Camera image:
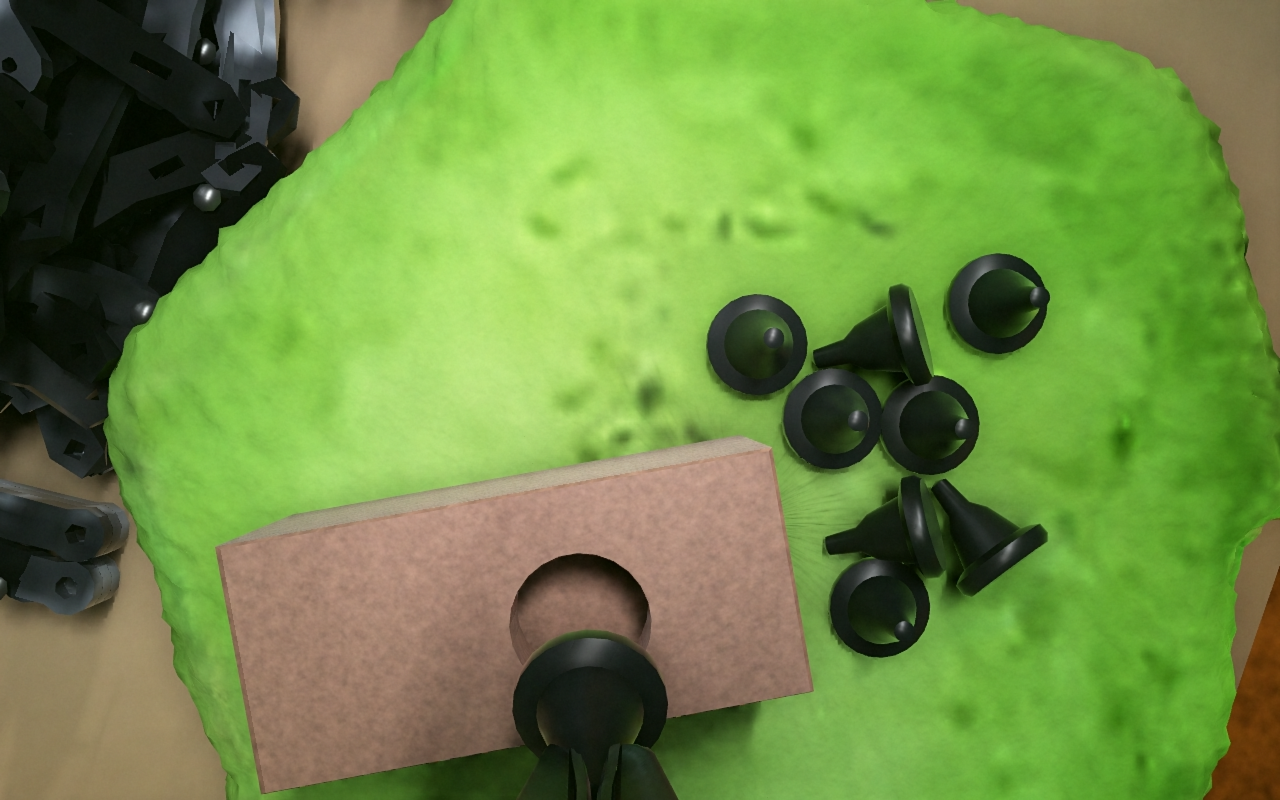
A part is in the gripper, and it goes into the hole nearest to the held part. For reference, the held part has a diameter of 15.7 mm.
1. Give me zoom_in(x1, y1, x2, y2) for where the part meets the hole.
zoom_in(390, 410, 780, 800)
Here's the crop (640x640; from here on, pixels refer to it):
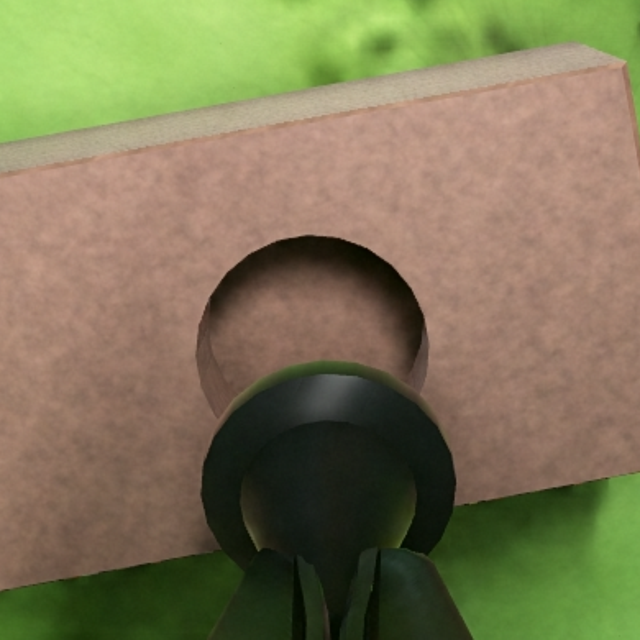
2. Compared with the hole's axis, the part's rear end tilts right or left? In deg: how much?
0.1° right
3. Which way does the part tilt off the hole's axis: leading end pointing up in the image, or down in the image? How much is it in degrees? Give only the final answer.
14.5° up
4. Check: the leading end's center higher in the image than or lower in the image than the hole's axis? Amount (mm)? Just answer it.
1.8 mm lower
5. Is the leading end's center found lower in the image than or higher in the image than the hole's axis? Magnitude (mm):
1.8 mm lower
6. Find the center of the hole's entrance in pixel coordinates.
(312, 351)
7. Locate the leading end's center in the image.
(329, 464)
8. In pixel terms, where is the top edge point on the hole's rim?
(312, 234)
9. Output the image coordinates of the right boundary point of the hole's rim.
(429, 350)
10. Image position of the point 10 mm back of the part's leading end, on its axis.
(326, 561)
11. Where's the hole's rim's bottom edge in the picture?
(312, 467)
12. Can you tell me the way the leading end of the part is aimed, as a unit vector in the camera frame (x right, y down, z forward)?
[-0.03, -0.27, 0.96]
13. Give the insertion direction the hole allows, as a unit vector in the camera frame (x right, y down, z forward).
[-0.03, -0.02, 1.00]
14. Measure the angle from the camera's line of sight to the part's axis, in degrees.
32.1
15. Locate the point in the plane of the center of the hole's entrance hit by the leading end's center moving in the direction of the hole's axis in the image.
(334, 373)
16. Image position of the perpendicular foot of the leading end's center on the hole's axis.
(303, 437)
